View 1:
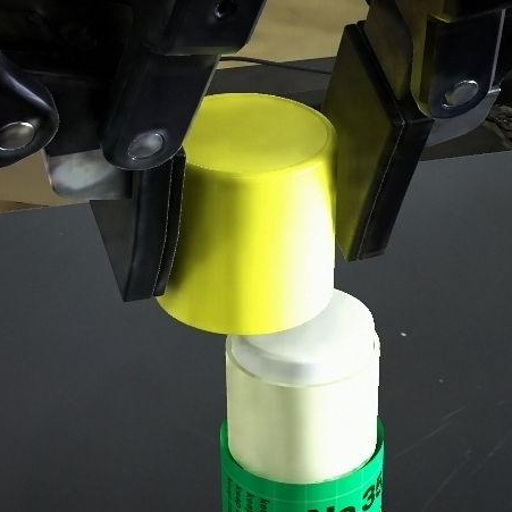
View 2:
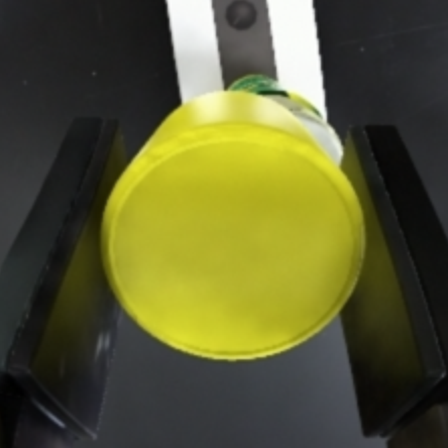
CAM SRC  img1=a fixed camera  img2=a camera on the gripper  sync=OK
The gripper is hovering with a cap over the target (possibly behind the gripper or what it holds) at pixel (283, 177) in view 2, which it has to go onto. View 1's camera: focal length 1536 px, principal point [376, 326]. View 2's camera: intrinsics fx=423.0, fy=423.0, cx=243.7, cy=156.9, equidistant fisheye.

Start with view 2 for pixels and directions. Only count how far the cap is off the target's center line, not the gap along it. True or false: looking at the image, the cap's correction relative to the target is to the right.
True
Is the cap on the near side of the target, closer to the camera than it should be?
Yes
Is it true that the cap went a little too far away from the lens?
No
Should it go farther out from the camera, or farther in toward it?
Farther out from the camera, 4 mm.
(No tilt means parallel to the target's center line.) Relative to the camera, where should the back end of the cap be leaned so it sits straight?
Toward the camera
